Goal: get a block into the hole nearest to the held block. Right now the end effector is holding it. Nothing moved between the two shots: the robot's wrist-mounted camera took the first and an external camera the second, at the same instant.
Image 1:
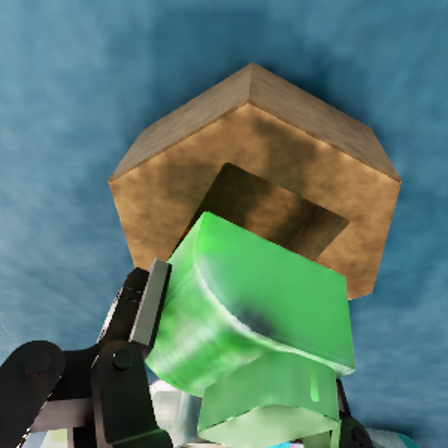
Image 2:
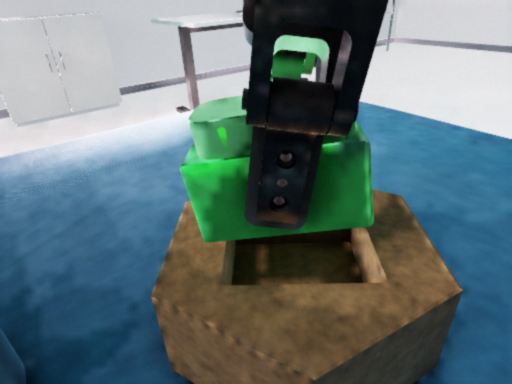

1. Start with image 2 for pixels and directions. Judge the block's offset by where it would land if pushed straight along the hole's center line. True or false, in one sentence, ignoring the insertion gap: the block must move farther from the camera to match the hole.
False, it must not move farther from the camera.
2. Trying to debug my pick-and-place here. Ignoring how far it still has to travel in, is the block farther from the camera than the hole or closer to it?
Farther
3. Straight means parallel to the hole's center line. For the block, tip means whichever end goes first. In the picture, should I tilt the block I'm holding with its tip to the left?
Yes
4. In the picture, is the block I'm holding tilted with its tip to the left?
No
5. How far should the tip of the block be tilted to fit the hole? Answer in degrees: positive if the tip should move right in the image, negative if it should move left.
-8°
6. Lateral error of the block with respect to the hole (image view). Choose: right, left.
Left
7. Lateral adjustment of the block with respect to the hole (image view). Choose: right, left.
Right
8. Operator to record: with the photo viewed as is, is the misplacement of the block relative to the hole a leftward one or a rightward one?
Leftward
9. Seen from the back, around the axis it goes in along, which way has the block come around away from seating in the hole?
Clockwise
